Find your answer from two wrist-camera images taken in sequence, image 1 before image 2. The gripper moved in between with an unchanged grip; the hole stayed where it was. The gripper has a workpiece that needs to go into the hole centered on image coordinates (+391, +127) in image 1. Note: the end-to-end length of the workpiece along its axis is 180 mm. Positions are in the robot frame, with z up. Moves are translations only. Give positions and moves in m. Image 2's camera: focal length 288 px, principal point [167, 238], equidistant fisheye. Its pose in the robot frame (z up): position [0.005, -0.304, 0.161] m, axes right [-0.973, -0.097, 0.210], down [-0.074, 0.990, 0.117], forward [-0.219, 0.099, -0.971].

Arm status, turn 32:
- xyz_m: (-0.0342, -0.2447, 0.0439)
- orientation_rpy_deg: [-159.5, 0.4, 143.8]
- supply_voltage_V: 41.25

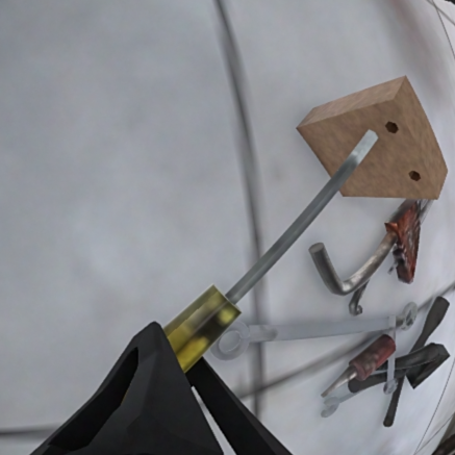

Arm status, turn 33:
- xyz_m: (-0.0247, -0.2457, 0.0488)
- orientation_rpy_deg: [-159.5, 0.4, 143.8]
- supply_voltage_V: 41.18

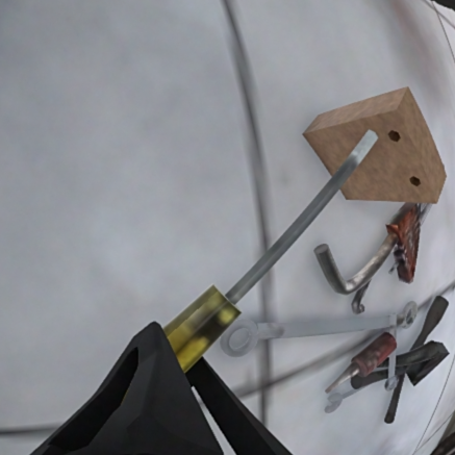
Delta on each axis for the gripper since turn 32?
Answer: (0.0095, -0.0010, 0.0049)
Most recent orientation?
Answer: [-159.5, 0.4, 143.8]
